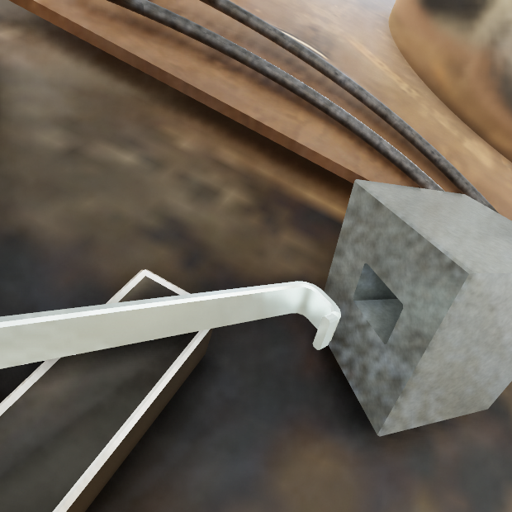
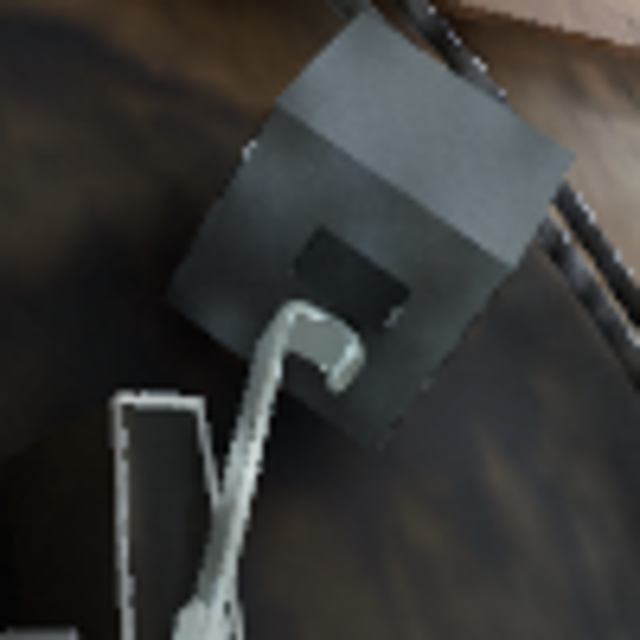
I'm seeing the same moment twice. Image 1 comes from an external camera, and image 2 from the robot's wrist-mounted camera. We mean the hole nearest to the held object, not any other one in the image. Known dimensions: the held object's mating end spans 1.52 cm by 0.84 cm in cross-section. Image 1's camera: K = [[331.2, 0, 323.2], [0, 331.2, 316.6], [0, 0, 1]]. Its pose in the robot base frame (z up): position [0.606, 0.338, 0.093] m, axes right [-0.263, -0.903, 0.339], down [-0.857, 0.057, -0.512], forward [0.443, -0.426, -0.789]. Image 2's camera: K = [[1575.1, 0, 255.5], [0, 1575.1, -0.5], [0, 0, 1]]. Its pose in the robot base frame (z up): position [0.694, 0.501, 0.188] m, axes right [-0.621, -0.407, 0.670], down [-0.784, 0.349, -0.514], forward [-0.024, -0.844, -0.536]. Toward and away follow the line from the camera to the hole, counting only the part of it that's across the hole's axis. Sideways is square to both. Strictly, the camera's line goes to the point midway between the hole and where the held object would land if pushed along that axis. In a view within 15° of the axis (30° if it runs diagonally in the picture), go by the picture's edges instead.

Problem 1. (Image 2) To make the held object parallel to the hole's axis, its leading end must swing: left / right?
right

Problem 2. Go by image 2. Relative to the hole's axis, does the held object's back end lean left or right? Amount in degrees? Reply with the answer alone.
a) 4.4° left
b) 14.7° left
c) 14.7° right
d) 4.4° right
c

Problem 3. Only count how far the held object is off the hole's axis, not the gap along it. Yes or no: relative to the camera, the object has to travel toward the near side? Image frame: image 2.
Yes

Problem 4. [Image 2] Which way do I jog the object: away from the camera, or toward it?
toward
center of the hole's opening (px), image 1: [375, 302]
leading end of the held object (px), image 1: [324, 310]
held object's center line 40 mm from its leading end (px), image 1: [131, 349]
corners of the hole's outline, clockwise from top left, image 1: [365, 261], [404, 305], [385, 346], [352, 299]
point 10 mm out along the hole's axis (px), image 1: [339, 303]
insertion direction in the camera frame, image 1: [0.90, -0.06, 0.43]
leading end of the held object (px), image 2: [315, 330]
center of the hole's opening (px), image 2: [349, 281]
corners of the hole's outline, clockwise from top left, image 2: [319, 223], [413, 290], [380, 338], [288, 271]
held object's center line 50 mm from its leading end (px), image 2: [267, 566]
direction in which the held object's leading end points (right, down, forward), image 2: [0.16, -0.43, 0.89]
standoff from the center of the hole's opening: 13 mm
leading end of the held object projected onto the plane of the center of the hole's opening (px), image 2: [345, 288]
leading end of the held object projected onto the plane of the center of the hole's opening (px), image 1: [372, 308]
